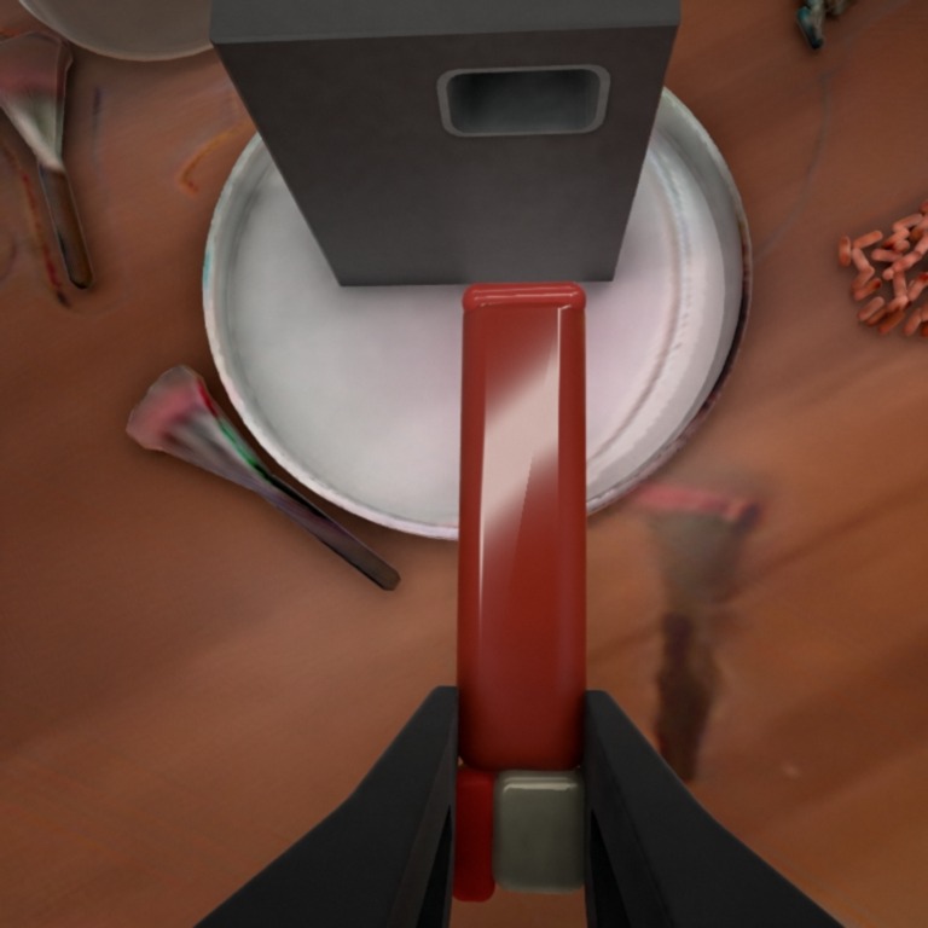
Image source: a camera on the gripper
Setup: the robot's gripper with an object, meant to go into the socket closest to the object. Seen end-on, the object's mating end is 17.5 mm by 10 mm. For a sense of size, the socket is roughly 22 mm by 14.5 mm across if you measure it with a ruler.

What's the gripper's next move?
Swing the object's tail end 3 degrees towards the camera, pivoting on its leading end. Shift the object 2 mm towards the camera. Then slide it straight in.

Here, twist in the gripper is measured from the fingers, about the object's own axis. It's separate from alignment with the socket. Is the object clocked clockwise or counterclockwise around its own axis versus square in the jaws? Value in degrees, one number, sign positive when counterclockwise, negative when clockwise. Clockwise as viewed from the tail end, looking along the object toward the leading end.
2

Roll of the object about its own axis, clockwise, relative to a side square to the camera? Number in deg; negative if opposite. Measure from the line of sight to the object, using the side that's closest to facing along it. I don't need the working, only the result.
-1

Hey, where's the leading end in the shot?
x=524, y=290

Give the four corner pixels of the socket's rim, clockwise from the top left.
x=444, y=73, x=602, y=68, x=594, y=129, x=452, y=133

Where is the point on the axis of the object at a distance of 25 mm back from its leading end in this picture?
x=522, y=462

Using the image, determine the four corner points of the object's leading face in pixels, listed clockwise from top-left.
x=461, y=279, x=585, y=277, x=582, y=300, x=467, y=302

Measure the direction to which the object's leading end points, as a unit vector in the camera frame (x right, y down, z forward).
[0.02, -0.99, 0.14]

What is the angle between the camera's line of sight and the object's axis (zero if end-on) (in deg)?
70

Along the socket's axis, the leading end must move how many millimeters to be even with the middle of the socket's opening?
28 mm

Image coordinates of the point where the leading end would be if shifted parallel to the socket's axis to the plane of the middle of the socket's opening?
x=523, y=112

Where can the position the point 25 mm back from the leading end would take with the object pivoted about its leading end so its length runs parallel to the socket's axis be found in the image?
x=525, y=460

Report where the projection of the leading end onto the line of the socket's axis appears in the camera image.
x=524, y=283

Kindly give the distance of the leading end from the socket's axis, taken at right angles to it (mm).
2

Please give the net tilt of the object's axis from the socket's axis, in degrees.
3
